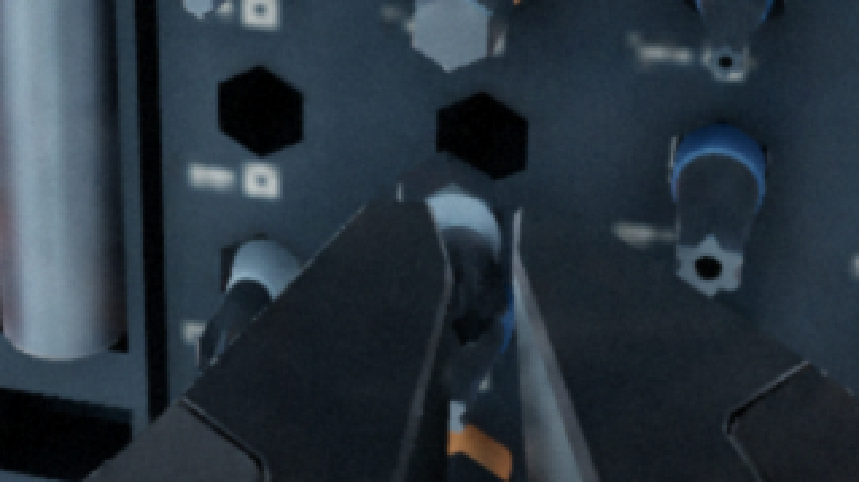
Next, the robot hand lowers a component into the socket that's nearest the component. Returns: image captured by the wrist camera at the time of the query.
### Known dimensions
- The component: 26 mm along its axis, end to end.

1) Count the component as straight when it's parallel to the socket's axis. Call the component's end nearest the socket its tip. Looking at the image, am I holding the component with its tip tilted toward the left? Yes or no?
Yes
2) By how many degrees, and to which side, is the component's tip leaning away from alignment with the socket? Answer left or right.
9 degrees, left
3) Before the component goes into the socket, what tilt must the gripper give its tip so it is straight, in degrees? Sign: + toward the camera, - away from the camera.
+17°
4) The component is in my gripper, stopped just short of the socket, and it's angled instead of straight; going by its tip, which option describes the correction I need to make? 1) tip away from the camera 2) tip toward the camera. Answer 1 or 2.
2
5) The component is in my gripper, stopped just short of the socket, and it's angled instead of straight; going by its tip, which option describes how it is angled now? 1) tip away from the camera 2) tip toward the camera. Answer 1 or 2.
1
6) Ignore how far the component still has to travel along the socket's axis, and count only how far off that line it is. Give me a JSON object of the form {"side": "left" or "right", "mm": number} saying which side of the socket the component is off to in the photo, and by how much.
{"side": "left", "mm": 0.9}
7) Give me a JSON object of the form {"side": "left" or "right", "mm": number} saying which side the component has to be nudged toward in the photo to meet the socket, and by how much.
{"side": "right", "mm": 0.9}
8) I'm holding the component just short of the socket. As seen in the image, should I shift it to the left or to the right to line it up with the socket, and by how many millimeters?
To the right, 0.9 mm
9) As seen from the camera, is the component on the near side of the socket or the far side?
near
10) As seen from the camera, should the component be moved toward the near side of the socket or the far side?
far
